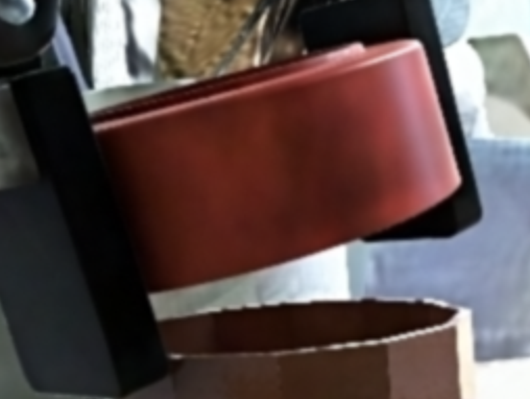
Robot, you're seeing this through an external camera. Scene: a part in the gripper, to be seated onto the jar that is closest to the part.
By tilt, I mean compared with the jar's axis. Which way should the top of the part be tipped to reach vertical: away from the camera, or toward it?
away
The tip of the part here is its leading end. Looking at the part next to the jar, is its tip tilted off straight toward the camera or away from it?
Its tip is tilted off away from the camera.
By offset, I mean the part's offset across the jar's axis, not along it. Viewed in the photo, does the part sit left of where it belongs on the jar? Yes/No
Yes
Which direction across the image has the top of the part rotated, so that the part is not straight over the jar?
Left
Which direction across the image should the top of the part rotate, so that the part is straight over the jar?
Right
